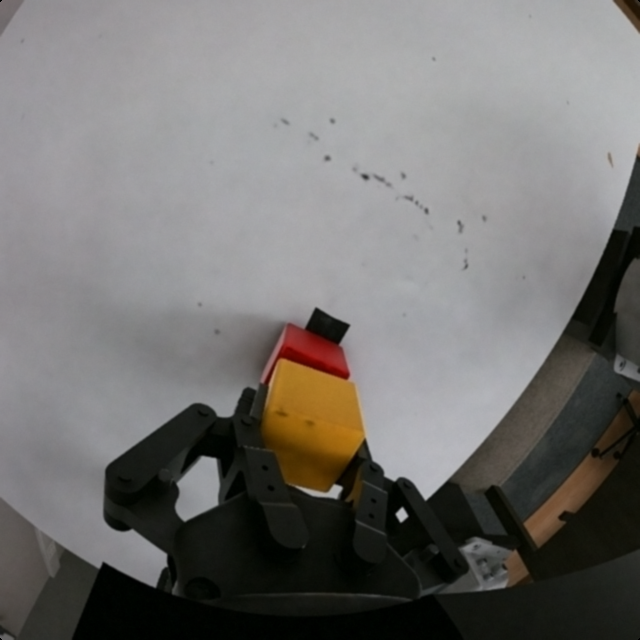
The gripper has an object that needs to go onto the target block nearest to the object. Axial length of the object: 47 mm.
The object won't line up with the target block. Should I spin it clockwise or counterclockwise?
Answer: Spin it 5.4° clockwise.
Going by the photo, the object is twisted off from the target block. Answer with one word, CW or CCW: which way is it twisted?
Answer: CCW
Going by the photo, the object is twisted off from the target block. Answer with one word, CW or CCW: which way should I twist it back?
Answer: CW
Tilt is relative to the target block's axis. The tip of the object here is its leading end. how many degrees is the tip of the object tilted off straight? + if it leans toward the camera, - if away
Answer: +3.7°
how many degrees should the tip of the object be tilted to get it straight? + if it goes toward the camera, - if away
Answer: -3.7°
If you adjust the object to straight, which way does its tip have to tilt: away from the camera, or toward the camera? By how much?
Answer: Away from the camera, 3.7 degrees
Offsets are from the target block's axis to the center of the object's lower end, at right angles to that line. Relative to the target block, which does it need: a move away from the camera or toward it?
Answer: toward
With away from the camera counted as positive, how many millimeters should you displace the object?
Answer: -1.2 mm
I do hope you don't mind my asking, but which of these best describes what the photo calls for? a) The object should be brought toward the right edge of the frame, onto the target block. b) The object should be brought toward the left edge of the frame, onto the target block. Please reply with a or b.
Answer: b
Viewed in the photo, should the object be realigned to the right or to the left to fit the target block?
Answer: Left
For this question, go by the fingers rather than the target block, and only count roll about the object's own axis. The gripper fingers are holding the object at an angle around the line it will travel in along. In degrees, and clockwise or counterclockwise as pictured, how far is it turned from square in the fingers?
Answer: 5.6 degrees, counterclockwise
